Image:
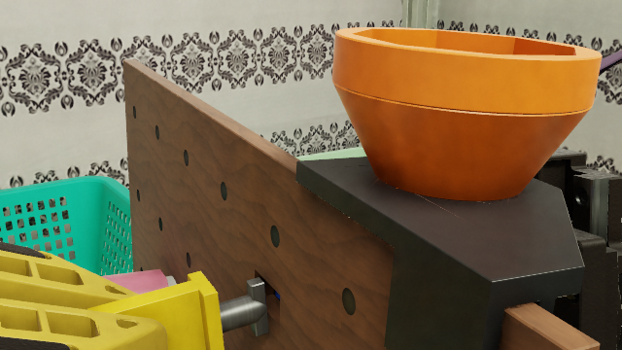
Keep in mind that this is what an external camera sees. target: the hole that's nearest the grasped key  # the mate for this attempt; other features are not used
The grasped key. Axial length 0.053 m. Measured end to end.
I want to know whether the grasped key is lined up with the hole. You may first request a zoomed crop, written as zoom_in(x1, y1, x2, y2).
zoom_in(120, 150, 320, 350)
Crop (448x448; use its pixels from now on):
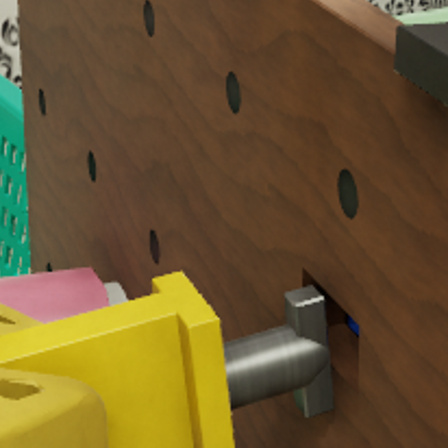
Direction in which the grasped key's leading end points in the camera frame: [0.89, -0.20, 0.40]
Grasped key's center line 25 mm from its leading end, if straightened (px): (127, 386)
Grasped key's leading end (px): (324, 347)
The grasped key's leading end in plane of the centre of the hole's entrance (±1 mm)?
Yes
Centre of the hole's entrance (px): (330, 328)
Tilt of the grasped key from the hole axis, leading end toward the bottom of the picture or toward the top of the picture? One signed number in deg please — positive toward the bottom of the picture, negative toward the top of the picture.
-5.1
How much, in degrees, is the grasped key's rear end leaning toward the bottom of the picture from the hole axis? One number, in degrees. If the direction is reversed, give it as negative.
5.1
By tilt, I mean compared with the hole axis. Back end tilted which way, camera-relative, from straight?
Away from the camera.
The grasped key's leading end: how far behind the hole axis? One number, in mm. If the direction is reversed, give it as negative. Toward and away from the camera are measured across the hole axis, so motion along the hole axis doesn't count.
0.5
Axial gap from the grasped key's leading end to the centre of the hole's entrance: 1.0 mm
